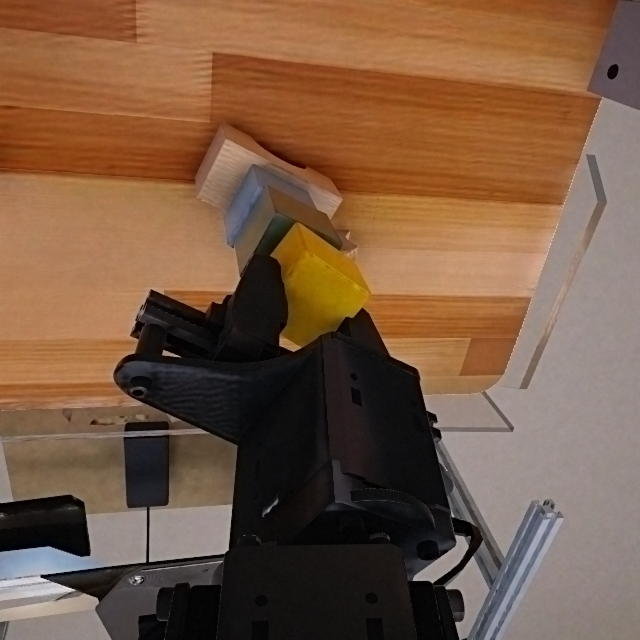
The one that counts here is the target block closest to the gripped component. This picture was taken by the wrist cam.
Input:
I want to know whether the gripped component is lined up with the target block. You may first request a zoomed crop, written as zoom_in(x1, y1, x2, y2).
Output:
zoom_in(170, 150, 410, 390)
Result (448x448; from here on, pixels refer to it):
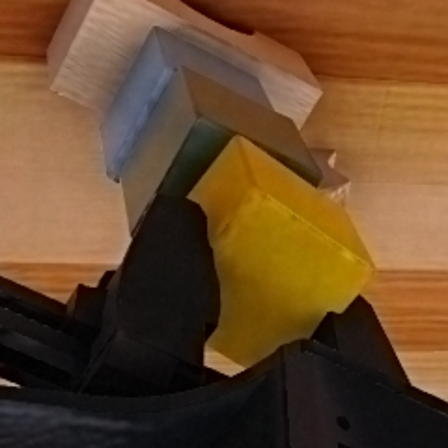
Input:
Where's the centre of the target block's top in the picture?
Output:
(228, 207)
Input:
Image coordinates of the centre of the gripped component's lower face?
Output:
(247, 227)
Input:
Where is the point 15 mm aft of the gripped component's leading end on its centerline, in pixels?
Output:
(257, 259)
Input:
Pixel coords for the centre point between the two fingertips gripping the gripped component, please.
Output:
(238, 273)
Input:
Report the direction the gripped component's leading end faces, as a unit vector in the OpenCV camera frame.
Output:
[-0.15, -0.48, 0.86]
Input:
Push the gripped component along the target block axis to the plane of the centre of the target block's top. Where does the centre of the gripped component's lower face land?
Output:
(243, 216)
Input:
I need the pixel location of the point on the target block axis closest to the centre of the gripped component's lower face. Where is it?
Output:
(231, 217)
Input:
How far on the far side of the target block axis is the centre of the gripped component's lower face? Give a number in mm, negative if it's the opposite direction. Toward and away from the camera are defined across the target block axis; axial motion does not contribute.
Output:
3
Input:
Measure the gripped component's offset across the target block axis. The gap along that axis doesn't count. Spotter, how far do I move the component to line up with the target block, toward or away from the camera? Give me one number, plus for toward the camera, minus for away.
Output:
+3 mm
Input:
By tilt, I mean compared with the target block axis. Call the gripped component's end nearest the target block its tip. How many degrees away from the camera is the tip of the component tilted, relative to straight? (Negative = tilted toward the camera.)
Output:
4.5°
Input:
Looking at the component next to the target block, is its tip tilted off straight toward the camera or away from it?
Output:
Its tip is tilted off away from the camera.
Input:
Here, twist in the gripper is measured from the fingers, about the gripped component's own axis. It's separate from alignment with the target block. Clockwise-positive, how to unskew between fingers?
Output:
-7.1°
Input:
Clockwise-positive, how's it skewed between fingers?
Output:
+7.1°
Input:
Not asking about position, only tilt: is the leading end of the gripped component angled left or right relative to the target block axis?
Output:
right
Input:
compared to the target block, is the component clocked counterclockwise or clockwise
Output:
clockwise
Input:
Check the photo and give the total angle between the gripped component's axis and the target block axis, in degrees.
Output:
4.8
